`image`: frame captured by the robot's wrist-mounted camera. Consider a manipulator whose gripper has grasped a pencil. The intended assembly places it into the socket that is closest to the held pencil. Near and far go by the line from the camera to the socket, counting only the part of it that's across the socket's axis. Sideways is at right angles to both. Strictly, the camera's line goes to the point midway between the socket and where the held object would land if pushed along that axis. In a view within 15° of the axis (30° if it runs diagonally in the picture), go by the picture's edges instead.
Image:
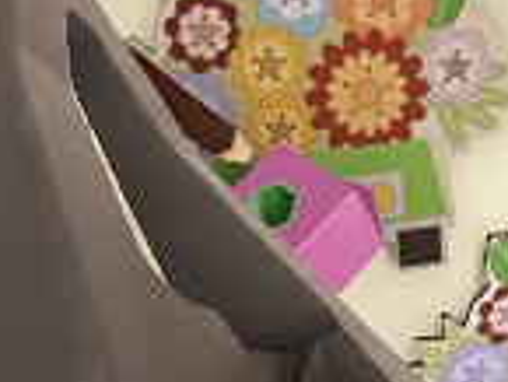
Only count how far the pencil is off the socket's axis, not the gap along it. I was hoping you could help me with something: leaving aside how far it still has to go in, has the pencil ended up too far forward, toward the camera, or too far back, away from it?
forward
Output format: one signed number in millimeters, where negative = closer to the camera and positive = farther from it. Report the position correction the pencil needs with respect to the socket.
3.0
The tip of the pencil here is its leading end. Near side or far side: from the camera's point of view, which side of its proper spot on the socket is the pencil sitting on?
Near side
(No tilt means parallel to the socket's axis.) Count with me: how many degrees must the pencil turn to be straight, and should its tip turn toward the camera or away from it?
2.6 degrees, toward the camera.
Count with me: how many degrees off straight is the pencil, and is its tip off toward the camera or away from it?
2.6 degrees, away from the camera.
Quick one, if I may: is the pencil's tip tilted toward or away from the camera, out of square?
Away
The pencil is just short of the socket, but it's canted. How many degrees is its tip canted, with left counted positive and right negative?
-10.3°
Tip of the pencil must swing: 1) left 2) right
1
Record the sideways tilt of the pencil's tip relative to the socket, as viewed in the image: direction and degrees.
Right, 10.3°
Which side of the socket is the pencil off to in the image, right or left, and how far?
Right, 2.8 mm
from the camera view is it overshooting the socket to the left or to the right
to the right
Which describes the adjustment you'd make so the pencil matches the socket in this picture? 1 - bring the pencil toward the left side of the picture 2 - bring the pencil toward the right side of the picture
1
